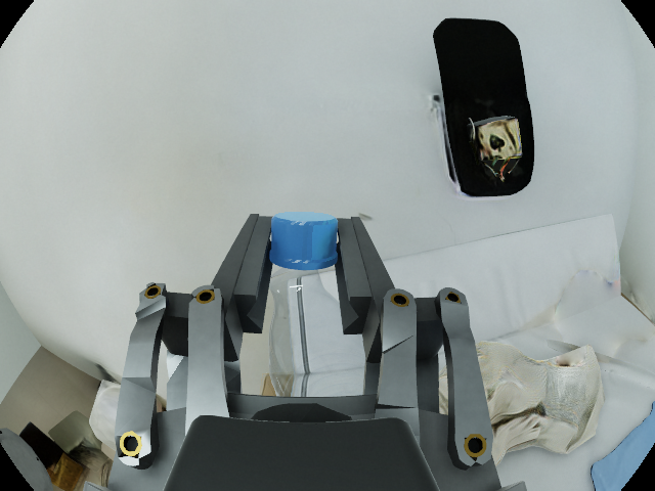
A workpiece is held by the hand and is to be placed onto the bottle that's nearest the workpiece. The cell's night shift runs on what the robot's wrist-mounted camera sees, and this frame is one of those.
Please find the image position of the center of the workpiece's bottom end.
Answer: (303, 258)

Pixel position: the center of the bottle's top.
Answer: (293, 276)

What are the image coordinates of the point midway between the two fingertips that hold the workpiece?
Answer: (304, 235)

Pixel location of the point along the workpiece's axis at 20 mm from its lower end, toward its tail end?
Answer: (304, 217)

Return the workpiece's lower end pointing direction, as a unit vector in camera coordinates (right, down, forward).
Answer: [-0.05, 0.96, 0.26]

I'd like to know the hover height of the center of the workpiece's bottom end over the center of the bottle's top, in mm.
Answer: 8.1 mm

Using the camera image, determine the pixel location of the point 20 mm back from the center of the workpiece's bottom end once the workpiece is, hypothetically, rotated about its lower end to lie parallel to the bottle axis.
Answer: (293, 220)

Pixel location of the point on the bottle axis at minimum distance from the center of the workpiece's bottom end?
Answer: (288, 263)

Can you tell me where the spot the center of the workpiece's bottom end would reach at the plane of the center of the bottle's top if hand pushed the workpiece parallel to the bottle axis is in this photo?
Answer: (307, 272)

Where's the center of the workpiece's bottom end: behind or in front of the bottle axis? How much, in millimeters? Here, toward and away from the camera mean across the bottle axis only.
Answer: behind, 0.2 mm

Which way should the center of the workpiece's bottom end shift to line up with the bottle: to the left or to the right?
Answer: left

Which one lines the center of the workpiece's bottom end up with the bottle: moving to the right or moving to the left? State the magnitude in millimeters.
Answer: left, 7.4 mm

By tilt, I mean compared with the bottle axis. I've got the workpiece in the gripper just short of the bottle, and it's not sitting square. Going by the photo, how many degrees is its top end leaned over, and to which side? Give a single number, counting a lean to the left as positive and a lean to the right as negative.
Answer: -17°

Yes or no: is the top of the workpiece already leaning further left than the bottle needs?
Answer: no

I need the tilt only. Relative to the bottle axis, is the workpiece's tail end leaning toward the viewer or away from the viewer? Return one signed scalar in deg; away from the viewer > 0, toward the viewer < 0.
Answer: +8

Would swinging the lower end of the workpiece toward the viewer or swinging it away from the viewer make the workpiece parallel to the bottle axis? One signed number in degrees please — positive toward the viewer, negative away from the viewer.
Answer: -8
